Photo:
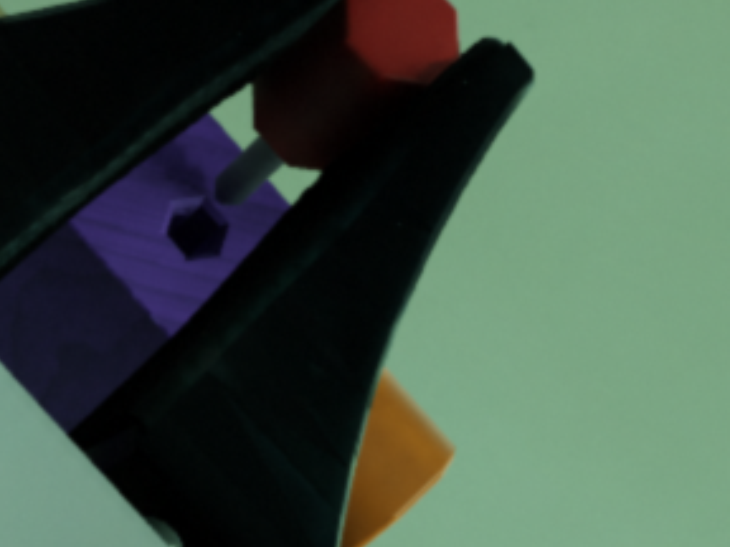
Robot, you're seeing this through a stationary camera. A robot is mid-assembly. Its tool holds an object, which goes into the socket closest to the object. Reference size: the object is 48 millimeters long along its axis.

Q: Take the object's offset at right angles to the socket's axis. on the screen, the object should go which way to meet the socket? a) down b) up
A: a
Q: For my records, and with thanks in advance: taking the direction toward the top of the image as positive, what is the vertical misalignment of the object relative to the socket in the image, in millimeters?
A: +3.4 mm
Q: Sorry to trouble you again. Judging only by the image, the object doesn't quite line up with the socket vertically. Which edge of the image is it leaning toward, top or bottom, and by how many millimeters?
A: Top, 3.4 mm
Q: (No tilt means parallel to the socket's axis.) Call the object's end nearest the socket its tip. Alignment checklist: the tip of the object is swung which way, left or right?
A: left
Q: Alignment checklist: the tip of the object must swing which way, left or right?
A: right
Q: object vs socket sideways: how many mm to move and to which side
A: 2.6 mm, left
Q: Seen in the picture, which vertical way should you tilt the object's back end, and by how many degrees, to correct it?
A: Down, 4°
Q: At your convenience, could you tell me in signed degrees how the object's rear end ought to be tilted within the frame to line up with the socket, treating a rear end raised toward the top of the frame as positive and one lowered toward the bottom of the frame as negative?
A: -4°
